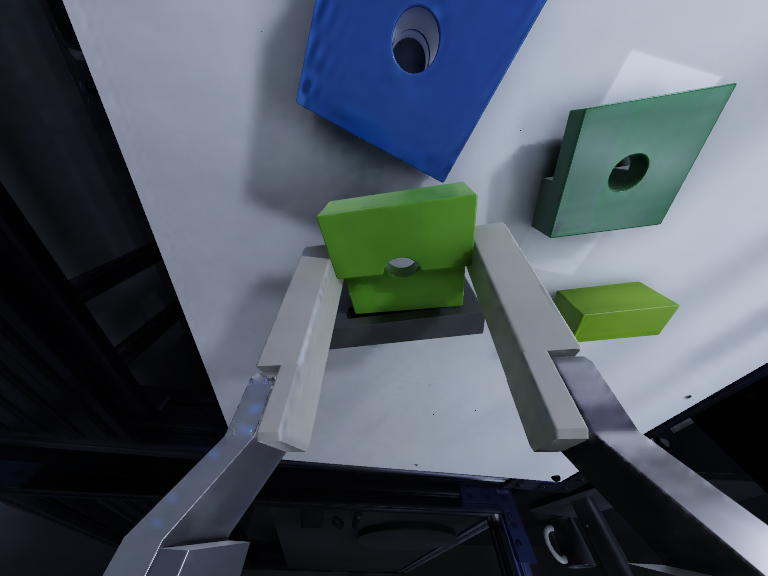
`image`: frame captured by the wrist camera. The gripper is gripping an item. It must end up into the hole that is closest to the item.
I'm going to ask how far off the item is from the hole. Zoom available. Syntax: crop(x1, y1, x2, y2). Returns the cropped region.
crop(290, 140, 520, 370)
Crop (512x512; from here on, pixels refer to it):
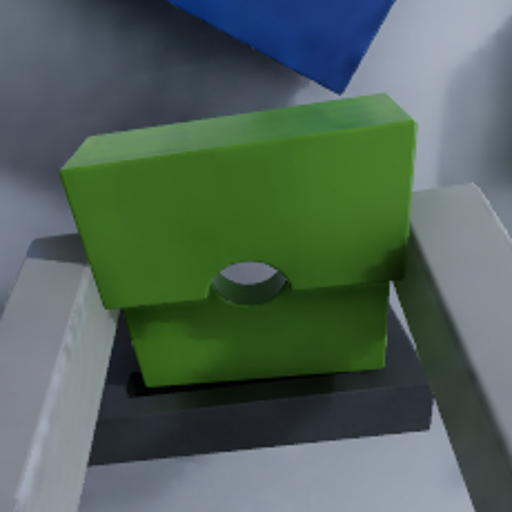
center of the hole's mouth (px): (240, 372)
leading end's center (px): (261, 365)
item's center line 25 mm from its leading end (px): (250, 282)
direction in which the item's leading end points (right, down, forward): [0.15, 0.80, 0.58]
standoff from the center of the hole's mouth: 1.4 mm
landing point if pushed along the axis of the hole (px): (261, 369)
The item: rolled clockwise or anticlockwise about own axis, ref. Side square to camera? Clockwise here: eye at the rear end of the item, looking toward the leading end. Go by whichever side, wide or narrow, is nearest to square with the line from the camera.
clockwise
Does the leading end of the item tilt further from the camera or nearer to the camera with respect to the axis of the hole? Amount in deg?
2.1 degrees further
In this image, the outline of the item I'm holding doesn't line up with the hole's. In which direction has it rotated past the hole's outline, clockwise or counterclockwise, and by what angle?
Clockwise, 3.2°.
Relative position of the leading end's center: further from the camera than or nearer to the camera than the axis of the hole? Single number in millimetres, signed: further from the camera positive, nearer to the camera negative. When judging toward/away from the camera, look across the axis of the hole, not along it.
-0.3
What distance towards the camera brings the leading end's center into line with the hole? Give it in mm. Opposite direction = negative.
-0.3
